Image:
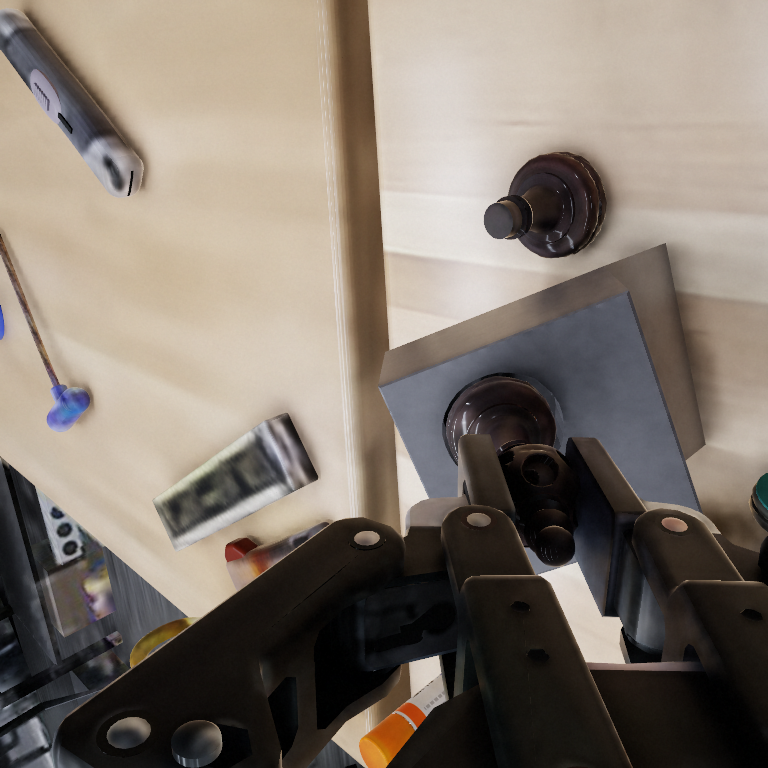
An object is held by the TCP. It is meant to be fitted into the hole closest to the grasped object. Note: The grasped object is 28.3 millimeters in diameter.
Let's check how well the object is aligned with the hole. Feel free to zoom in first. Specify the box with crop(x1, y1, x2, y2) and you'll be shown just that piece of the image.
crop(240, 210, 670, 640)
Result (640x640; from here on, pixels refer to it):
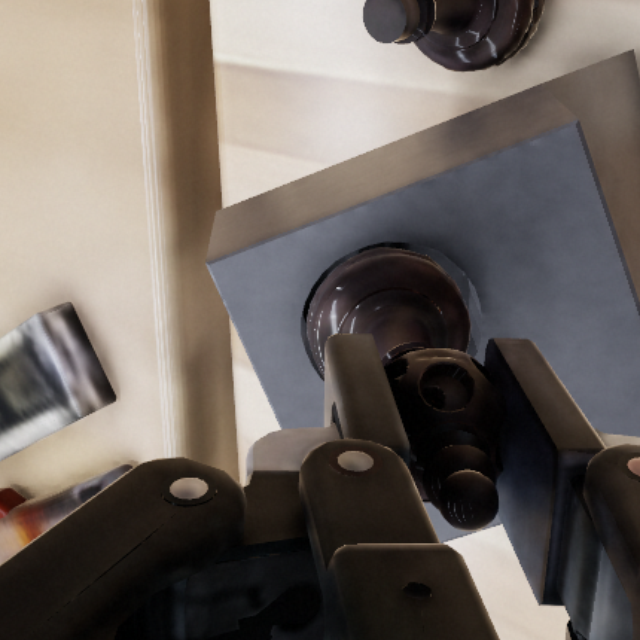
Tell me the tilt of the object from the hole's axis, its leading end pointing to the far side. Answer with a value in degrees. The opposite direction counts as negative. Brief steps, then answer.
Leading end at (384, 321)
50 mm back along its center line: (447, 442)
If it were straight, that would be at (413, 461)
The difference has a component of 11.8 px to the near side
At about 6.4 px/mm, that's 11.8 / 6.4 = 1.8 mm
Its back end leans asin(1.8 / 50) = 2° that way, so its leading end points to the far side
Answer: +2
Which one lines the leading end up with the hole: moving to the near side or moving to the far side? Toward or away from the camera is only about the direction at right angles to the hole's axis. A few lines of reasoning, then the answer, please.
Leading end at (384, 321), hole at (391, 326)
Gap along the axis ≈ 4.6 mm
Pushed straight in, it lands at (382, 311)
Its miss has a component of 16.7 px to the near side
Scale that way ≈ 5.0 px/mm
Offset = 16.7 / 5.0 = 3.3 mm
Answer: far side
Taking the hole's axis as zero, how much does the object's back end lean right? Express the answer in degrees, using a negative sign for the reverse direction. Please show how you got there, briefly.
Leading end at (384, 321)
50 mm back along its center line: (447, 442)
If it were straight, that would be at (413, 461)
The difference has a component of 37.8 px right
At about 7.33 px/mm, that's 37.8 / 7.33 = 5.2 mm
Its back end leans asin(5.2 / 50) = 6° that way, so its leading end points left
Answer: +6
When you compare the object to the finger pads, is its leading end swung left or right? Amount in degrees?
left, 2 degrees
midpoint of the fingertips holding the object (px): (424, 391)
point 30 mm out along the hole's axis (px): (407, 400)
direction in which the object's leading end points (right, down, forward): [-0.03, -0.28, 0.96]
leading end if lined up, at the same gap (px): (393, 336)
